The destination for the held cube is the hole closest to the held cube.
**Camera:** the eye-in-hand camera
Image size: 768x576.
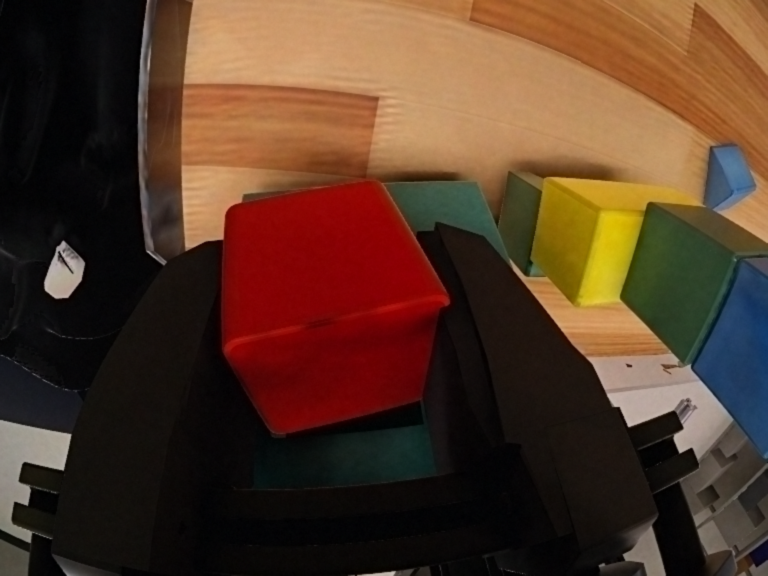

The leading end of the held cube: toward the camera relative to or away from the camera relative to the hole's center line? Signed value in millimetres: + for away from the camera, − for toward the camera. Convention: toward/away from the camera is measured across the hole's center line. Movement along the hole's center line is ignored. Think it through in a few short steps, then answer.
Leading end at (333, 353), hole at (347, 353)
Gap along the axis ≈ 5.3 mm
Pushed straight in, it lands at (335, 363)
Its miss has a component of 8.6 px toward the camera
Scale that way ≈ 4.32 px/mm
Offset = 8.6 / 4.32 = 2.0 mm
=> -2.0
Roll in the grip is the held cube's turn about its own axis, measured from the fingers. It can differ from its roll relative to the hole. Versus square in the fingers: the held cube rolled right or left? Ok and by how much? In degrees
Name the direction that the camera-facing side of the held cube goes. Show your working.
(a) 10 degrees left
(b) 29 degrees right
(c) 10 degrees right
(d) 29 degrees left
Across its leading end, its midline runs from (264, 368) to (401, 337)
Square in the fingers, that would run from (264, 358) to (404, 347)
So it's rolled about 10° right
=> c
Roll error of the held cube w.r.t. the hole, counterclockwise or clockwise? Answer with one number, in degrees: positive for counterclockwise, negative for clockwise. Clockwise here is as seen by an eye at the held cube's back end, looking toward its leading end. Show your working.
Across its leading end, its midline runs from (264, 368) to (401, 337)
Matched to the hole, that would run from (264, 359) to (404, 347)
So it's rolled about 9° counterclockwise
=> 9
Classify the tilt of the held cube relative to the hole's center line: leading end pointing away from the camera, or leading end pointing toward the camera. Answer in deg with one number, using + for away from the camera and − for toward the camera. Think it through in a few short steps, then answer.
Leading end at (333, 353)
20 mm back along its center line: (323, 283)
If it were straight, that would be at (325, 303)
The difference has a component of 21.8 px away from the camera
At about 5.43 px/mm, that's 21.8 / 5.43 = 4.0 mm
Its back end leans asin(4.0 / 20) = 12° that way, so its leading end points toward the camera
=> -12
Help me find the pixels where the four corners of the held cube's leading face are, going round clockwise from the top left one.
(258, 313), (380, 287), (427, 399), (274, 437)
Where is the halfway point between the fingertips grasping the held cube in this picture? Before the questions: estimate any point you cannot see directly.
(330, 284)
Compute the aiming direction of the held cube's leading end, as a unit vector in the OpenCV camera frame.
[-0.02, 0.70, 0.72]
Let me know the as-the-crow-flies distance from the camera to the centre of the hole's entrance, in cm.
8.1 cm
